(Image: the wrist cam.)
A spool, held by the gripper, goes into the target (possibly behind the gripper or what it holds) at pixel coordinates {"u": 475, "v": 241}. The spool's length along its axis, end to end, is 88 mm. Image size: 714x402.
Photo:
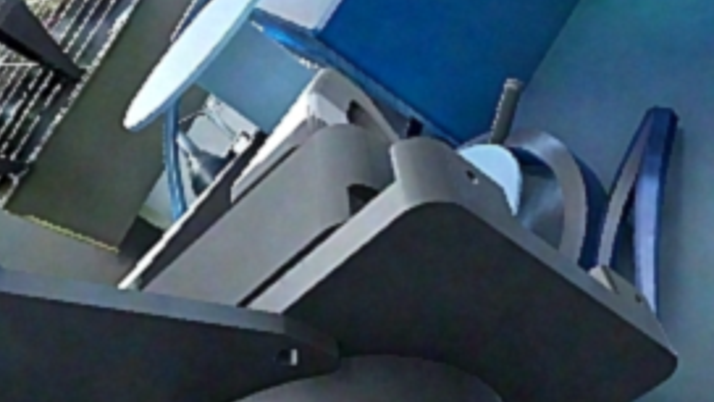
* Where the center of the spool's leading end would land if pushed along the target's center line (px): (464, 233)
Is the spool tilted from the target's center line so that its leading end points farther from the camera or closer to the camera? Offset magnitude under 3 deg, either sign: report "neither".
Closer
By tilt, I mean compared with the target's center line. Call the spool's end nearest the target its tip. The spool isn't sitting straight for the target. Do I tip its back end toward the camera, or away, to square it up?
Toward
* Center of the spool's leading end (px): (448, 223)
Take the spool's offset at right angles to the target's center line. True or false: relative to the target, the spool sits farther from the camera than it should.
True
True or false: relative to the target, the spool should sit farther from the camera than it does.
False
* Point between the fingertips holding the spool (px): (314, 108)
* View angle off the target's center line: 47 deg
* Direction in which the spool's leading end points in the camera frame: [0.67, 0.58, 0.46]
